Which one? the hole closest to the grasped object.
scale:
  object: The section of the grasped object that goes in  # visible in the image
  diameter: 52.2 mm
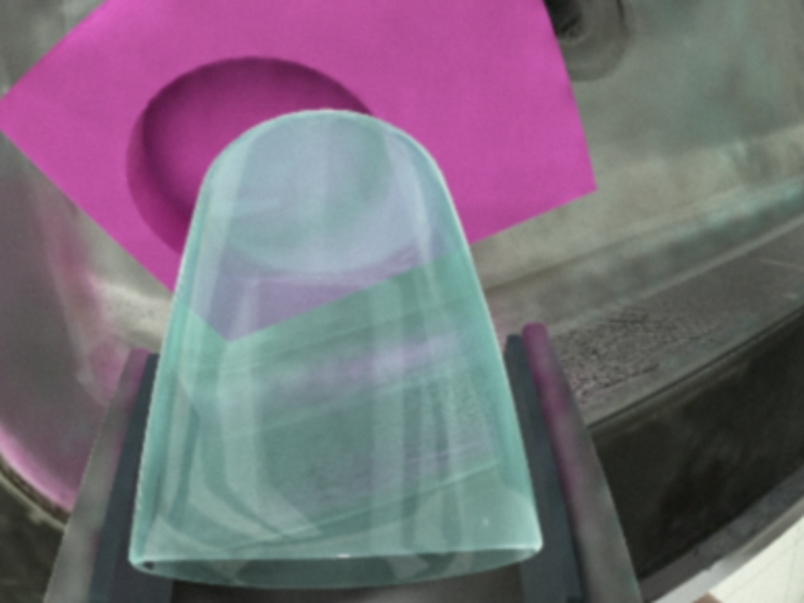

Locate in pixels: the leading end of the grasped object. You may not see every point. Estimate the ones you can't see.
[322, 205]
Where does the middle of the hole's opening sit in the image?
[256, 183]
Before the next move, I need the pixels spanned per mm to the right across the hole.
4.6
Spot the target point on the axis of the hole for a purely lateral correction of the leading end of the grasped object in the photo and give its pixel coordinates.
[254, 200]
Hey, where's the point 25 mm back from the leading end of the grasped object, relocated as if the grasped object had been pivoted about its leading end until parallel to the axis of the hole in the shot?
[327, 293]
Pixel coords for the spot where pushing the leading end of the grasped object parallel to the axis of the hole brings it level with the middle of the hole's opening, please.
[322, 188]
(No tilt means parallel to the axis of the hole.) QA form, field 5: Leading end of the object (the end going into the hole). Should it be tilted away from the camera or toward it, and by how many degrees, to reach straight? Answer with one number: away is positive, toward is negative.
7°
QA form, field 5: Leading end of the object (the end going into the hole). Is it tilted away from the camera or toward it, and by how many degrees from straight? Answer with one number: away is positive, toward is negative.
-7°
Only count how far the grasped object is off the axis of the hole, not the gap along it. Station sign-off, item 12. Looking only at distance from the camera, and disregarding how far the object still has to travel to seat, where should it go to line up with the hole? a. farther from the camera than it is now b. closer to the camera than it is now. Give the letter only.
b
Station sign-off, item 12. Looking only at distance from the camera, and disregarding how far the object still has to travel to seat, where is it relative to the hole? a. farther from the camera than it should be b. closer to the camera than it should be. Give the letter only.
a
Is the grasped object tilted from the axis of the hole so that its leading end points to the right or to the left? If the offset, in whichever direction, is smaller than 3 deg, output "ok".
ok
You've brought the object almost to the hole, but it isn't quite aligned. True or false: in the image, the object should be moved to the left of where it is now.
True
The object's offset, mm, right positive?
14.3 mm
